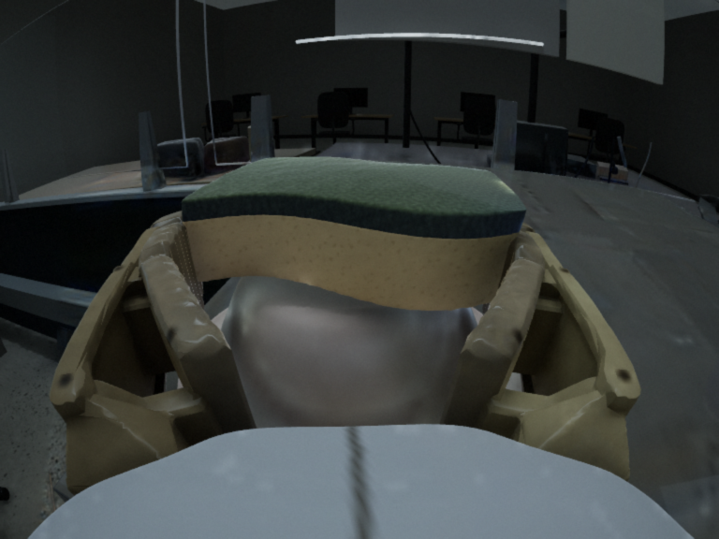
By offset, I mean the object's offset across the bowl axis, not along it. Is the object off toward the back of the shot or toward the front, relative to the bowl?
Toward the back

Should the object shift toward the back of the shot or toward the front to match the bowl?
Toward the front

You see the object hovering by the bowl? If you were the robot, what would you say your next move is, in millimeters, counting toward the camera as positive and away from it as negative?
+5.6 mm
